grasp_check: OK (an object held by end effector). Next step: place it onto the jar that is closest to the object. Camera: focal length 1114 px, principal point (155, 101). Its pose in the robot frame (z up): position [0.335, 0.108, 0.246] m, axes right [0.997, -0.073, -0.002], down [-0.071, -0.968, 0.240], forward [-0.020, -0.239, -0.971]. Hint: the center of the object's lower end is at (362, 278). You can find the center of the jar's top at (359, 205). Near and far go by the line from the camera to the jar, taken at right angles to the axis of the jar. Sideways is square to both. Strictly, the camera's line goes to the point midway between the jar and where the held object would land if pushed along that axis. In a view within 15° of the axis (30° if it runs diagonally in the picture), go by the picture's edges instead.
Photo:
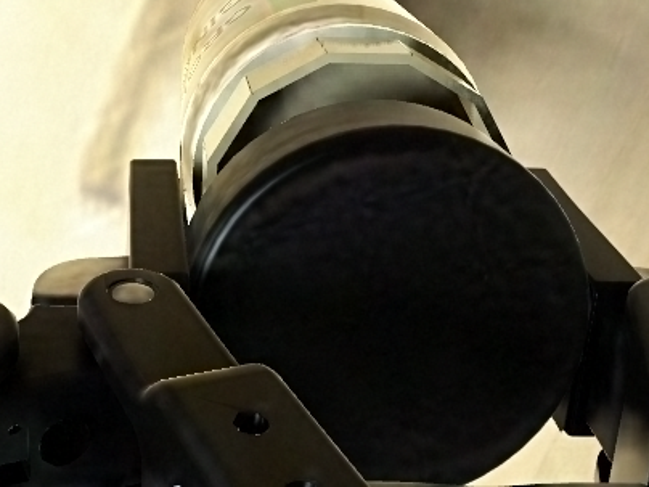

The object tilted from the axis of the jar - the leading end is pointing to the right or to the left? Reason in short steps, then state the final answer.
Leading end at (362, 278)
10 mm back along its center line: (379, 309)
If it were straight, that would be at (377, 310)
The difference has a component of 2.8 px to the right
At about 8.23 px/mm, that's 2.8 / 8.23 = 0.3 mm
Its tail end leans asin(0.3 / 10) = 2° that way, so its leading end points to the left
=> left

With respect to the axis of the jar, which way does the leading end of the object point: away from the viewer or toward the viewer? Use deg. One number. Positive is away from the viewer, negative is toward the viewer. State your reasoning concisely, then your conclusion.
If it were straight, the object would be seen about 25° from end-on
It's seen about 25° from end-on
Its tail end leans 25 - 25 = 0°
=> 0

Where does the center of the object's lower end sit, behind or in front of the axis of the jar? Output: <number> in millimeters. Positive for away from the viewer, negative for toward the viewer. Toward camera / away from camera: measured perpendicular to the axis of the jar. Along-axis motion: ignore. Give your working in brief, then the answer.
Leading end at (362, 278), jar at (359, 205)
Gap along the axis ≈ 7.1 mm
Pushed straight on, it lands at (353, 257)
Its miss has a component of 45.7 px away from the viewer
Scale that way ≈ 6.88 px/mm
Offset = 45.7 / 6.88 = 6.6 mm
=> 6.6

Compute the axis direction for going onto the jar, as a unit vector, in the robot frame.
[0.00, 0.00, -1.00]

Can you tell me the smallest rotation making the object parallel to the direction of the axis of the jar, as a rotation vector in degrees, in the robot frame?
[1, -2, 0]

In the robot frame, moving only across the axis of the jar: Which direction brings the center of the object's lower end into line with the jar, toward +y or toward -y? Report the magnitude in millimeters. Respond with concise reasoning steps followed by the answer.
Move to the right ≈ 3.8 mm, along [0.92, 0.38, 0.00]
Move away from the viewer ≈ -6.6 mm, along [0.38, -0.92, 0.00]
y: 3.8 × 0.38 + -6.6 × -0.92 = 7.5 mm
=> +y, 7.5 mm

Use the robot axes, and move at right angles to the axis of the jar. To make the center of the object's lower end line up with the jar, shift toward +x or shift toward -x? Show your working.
Move to the right ≈ 3.8 mm, along [0.92, 0.38, 0.00]
Move away from the viewer ≈ -6.6 mm, along [0.38, -0.92, 0.00]
x: 3.8 × 0.92 + -6.6 × 0.38 = 1.0 mm
=> +x

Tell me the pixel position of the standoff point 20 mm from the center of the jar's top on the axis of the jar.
(388, 261)

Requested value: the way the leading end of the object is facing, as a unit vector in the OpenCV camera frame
[-0.03, -0.22, 0.97]
